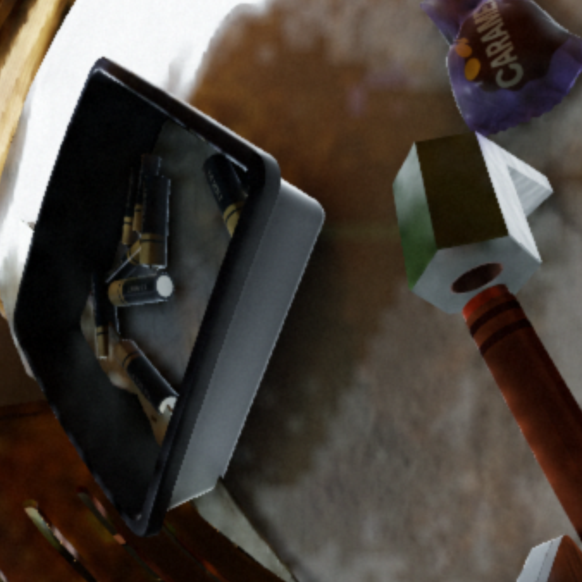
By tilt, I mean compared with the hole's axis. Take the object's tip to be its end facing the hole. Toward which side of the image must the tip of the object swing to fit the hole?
Right
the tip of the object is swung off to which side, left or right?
left
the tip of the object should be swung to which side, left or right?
right
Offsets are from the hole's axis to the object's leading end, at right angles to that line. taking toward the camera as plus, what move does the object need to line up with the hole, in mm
-1.7 mm
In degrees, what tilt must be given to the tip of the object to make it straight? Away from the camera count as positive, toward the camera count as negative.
+3°
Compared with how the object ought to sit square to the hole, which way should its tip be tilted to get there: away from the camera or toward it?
Away from the camera
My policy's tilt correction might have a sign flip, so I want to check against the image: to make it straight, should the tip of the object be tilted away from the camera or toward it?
The tip should be tilted away from the camera.
